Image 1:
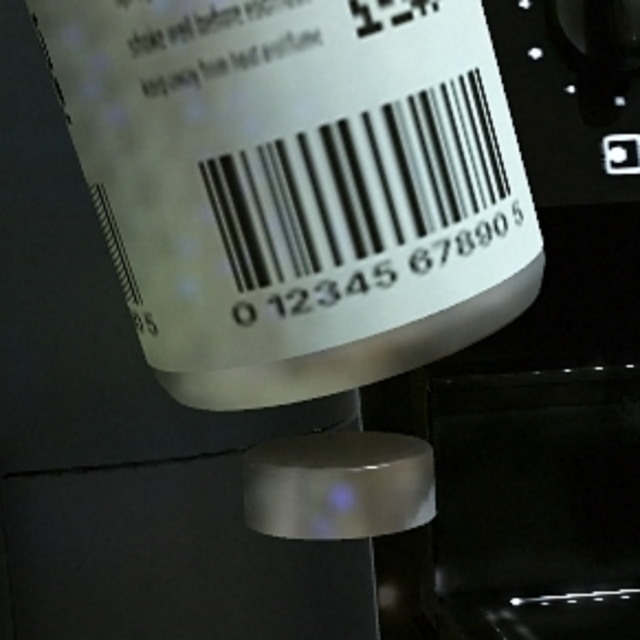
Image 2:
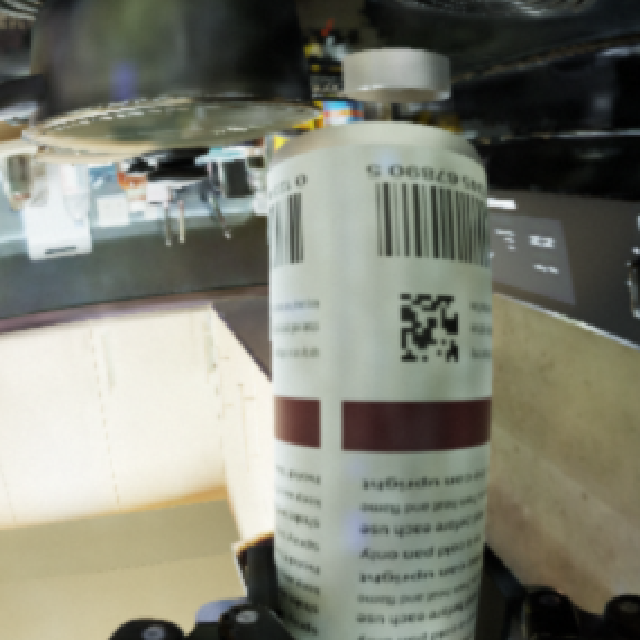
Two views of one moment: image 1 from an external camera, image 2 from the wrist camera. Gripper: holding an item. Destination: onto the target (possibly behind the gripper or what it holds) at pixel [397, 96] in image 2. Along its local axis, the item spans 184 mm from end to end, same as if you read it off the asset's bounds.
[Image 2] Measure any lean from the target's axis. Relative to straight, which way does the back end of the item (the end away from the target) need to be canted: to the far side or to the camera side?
Far side
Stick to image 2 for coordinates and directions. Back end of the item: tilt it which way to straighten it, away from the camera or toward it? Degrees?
Away from the camera, 15°
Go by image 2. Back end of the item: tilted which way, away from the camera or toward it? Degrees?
Toward the camera, 15°
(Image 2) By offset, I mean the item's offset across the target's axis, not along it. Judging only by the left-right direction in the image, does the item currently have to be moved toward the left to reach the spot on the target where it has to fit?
No
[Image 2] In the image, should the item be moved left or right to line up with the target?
Right
